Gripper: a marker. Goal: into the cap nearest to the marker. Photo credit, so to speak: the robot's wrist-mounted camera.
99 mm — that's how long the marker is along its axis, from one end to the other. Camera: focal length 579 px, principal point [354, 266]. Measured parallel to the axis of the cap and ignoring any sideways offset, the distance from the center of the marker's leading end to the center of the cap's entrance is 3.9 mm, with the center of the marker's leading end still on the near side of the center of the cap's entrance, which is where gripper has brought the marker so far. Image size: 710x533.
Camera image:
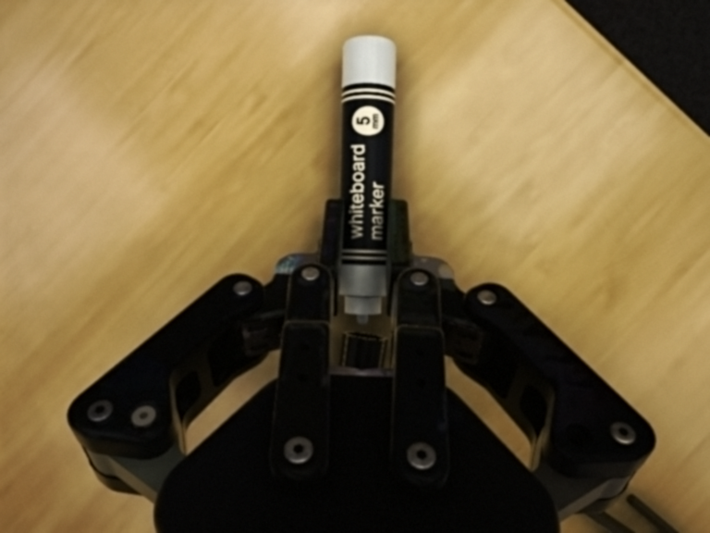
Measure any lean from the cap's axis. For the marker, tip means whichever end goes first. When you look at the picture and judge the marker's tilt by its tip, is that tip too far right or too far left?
The tip is too far right.

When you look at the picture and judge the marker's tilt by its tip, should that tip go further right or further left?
The tip should go further left.

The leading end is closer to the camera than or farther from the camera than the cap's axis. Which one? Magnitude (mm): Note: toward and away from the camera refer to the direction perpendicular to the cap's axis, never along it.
Unclear from this view: somewhere between 6 mm closer and 6 mm farther. I'd look again from closer, or from another side.

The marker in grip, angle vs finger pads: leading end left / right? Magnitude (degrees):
1° right

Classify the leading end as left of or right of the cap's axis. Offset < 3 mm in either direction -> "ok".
ok

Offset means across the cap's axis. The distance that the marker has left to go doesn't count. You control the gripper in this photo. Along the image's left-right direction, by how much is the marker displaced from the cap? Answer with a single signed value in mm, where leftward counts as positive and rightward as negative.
+2 mm

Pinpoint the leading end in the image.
[362, 324]

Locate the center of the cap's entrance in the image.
[365, 335]

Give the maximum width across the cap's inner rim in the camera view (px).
37

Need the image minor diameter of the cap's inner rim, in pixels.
5

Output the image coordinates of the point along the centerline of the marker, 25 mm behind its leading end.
[364, 254]

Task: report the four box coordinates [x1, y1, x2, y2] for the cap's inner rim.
[347, 332, 383, 339]

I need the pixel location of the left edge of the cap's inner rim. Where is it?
[346, 332]

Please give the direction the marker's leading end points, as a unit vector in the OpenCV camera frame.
[-0.03, 1.00, 0.01]

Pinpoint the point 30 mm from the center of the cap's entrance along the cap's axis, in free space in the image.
[377, 252]

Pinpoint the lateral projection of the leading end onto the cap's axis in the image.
[366, 324]

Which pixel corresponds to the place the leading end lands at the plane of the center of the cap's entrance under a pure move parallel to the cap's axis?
[360, 335]
